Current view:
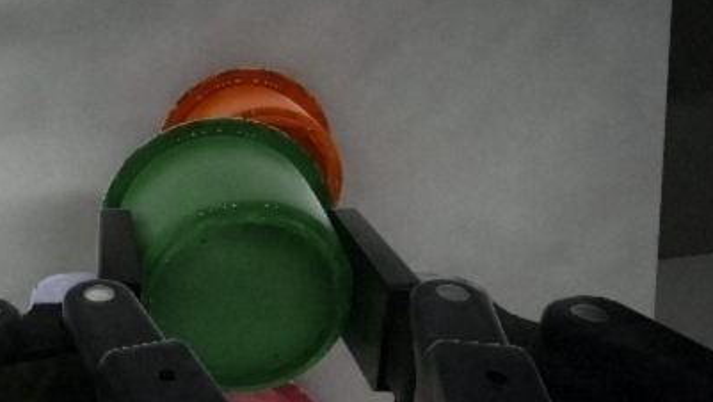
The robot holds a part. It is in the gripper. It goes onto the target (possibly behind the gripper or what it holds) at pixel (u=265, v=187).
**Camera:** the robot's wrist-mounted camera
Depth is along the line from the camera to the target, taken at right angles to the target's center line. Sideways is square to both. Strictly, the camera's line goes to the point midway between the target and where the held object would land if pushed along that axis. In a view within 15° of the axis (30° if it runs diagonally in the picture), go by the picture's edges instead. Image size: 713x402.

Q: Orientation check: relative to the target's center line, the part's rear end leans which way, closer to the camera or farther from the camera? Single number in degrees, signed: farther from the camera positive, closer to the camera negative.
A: 4

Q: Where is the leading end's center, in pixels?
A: [214, 226]

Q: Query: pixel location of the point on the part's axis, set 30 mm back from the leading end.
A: [237, 290]

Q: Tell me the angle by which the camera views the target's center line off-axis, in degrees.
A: 21°

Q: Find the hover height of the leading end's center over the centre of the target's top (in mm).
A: 18.5 mm

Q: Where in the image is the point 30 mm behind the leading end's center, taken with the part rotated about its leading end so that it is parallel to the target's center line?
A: [235, 279]

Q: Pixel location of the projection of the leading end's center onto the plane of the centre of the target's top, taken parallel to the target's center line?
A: [204, 200]
